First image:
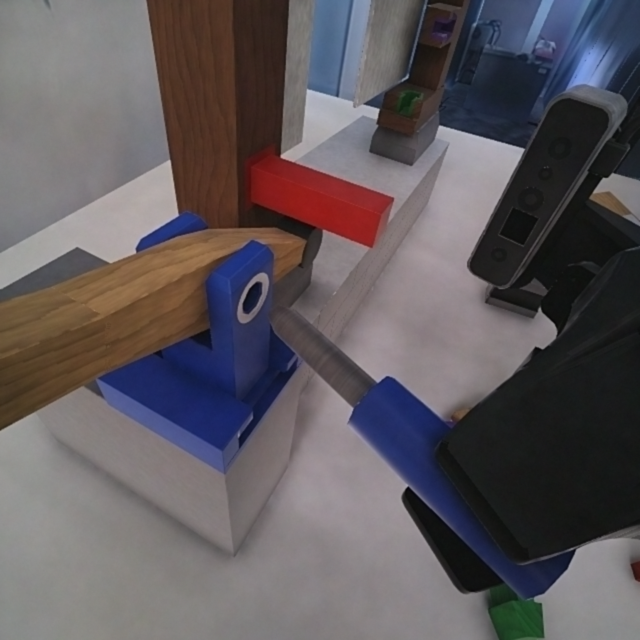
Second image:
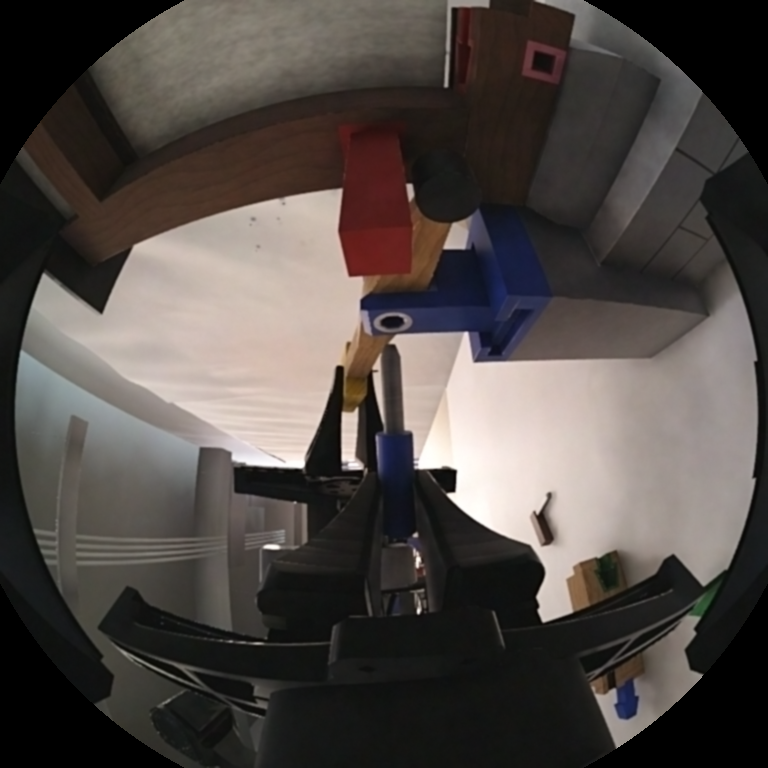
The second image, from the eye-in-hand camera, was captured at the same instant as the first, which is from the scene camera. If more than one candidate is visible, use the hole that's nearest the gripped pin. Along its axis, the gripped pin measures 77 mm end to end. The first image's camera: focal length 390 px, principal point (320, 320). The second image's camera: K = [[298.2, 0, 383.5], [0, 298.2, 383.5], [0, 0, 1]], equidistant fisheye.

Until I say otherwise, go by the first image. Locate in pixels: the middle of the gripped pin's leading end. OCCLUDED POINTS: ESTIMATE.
(273, 311)

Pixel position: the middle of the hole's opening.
(253, 298)

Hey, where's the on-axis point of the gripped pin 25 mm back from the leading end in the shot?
(341, 373)

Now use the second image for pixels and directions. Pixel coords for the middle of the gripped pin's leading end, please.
(389, 344)

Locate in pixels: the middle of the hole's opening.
(392, 322)

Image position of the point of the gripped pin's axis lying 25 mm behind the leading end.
(393, 409)

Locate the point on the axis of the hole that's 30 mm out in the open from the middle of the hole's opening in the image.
(397, 396)

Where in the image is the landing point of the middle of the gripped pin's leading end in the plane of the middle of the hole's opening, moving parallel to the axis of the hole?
(388, 326)

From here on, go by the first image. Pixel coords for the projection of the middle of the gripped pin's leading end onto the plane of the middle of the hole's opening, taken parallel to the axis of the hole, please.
(248, 298)

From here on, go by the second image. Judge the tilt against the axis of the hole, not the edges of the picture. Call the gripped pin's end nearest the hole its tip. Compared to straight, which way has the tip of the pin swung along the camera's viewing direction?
Toward the camera

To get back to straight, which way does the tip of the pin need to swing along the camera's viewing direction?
Away from the camera

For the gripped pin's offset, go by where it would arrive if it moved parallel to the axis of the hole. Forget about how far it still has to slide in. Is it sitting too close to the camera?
No

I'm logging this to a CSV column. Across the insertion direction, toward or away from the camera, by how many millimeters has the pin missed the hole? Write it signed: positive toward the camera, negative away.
-3
